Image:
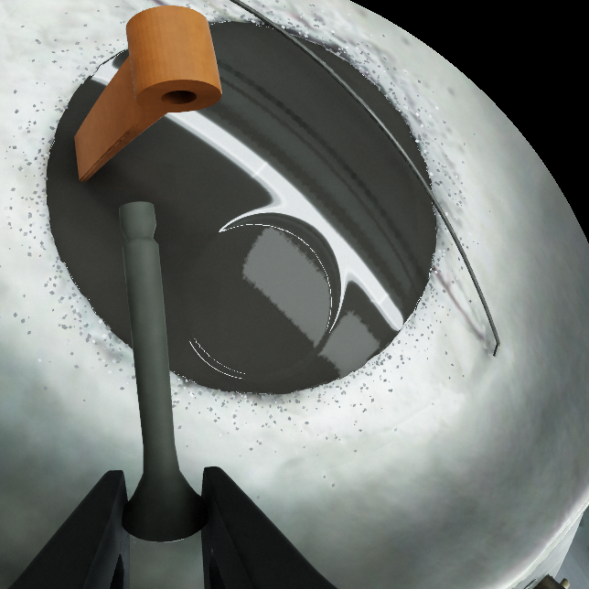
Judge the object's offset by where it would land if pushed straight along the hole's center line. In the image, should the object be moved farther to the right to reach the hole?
Yes
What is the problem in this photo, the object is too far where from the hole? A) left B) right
A
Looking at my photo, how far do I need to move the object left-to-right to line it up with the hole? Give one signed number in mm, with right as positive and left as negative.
+8 mm
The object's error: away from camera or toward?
Toward the camera.
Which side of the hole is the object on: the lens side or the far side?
the lens side
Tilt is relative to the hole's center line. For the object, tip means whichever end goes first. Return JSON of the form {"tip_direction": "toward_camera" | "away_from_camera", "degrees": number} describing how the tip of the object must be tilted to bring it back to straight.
{"tip_direction": "toward_camera", "degrees": 8.7}
